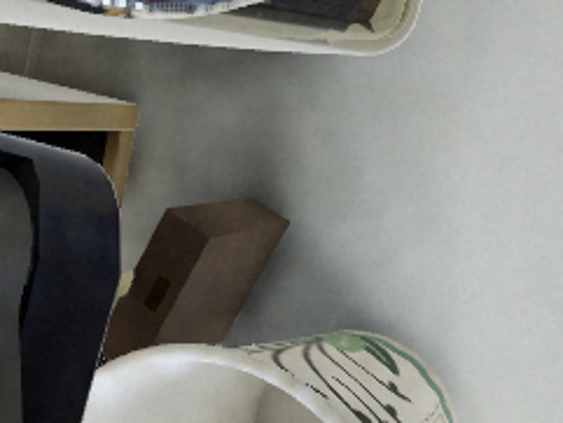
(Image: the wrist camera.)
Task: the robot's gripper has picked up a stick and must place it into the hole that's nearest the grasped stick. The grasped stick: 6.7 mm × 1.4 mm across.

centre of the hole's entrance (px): (157, 293)
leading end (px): (129, 281)
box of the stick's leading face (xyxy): [123, 267, 135, 294]
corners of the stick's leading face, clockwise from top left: (131, 267), (135, 269), (128, 294), (123, 292)
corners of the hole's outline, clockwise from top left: (159, 273), (172, 282), (155, 313), (142, 304)
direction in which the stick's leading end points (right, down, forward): [0.44, -0.12, 0.89]
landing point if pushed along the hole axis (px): (159, 273)
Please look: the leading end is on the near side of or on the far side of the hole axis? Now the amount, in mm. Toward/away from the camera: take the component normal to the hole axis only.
2.1 mm to the near side
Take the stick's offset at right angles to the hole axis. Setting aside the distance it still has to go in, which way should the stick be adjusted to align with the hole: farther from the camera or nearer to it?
Farther
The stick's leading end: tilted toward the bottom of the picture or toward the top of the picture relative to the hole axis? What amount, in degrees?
Hard to tell from this view: somewhere between 24° up and 22° down. A closer look or another angle would help.
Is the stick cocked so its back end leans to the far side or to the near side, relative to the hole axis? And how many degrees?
Can't tell exactly from this view: somewhere between 6° to the near side and 40° to the far side. I'd look again from closer, or from another side.
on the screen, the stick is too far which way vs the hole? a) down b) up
b
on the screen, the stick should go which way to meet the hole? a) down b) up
a
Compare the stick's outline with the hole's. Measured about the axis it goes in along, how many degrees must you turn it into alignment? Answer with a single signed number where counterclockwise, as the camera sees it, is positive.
-10 degrees
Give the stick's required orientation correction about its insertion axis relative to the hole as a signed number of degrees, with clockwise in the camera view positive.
10°
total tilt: 0°
